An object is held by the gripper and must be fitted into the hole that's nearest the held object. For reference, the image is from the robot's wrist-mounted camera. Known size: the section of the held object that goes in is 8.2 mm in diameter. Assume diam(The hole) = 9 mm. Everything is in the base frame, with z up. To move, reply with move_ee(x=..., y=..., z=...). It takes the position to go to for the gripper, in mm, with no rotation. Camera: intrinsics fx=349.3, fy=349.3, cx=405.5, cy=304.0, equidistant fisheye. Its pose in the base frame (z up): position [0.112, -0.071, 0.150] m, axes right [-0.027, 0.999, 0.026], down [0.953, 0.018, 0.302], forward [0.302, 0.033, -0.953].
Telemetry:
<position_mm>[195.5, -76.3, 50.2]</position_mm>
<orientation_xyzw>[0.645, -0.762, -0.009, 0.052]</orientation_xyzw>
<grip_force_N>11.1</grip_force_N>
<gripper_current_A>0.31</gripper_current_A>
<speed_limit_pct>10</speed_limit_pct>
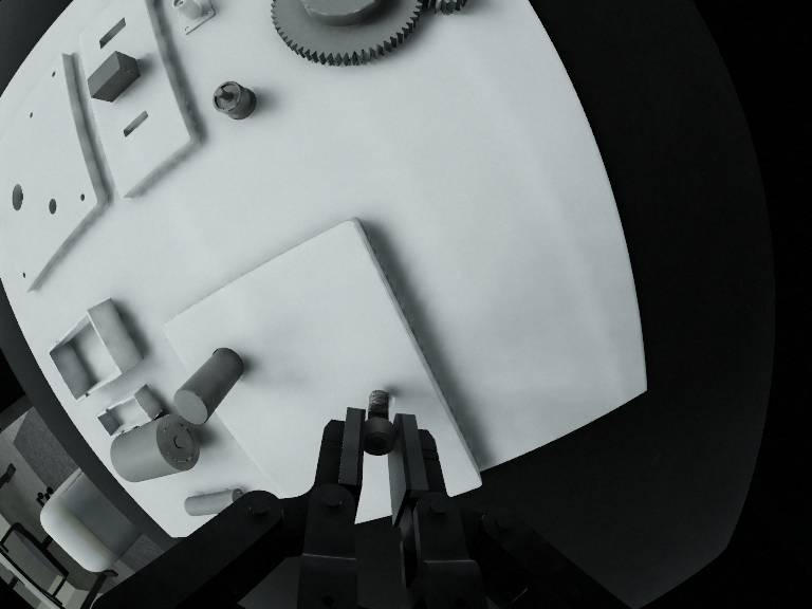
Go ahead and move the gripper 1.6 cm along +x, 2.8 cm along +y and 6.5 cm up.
move_ee(x=211.5, y=-48.3, z=115.2)
